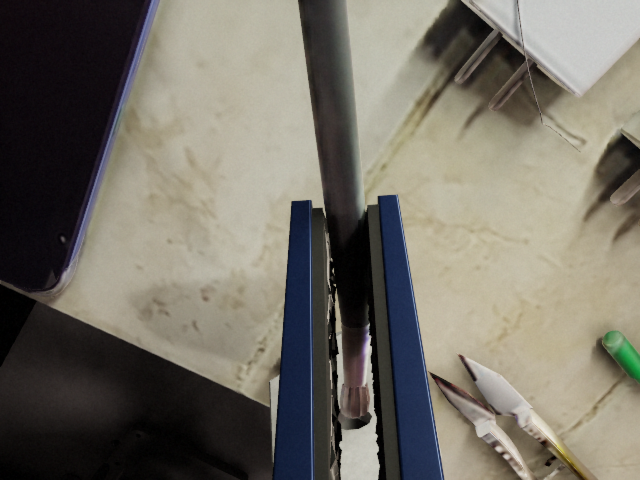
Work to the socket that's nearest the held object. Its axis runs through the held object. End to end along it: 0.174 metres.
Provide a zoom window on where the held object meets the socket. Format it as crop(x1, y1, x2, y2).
crop(310, 370, 420, 480)
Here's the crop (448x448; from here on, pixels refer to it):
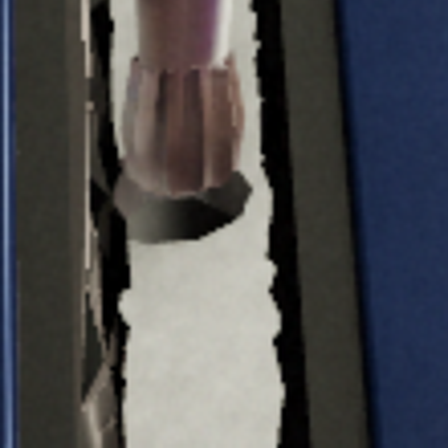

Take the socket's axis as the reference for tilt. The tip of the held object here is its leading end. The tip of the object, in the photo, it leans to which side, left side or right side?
left

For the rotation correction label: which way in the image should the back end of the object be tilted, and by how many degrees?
Left, 2°

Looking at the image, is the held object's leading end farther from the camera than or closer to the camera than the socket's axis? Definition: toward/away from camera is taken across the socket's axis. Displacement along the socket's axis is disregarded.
closer

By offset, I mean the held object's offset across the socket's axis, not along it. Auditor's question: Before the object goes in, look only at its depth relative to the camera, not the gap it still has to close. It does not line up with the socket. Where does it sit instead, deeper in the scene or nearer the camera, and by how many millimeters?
Nearer the camera, 2.0 mm

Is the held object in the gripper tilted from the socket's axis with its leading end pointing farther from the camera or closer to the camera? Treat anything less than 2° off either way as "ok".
closer

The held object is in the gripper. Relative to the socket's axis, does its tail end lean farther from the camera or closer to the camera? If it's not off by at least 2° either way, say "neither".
farther
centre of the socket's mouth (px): (168, 191)
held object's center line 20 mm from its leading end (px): (174, 26)
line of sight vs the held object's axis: 28°
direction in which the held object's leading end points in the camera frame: [0.07, 0.70, 0.71]
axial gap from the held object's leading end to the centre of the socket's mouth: 7.4 mm
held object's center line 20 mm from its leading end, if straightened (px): (172, 81)
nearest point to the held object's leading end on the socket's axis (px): (163, 157)
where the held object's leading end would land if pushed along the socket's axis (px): (188, 218)
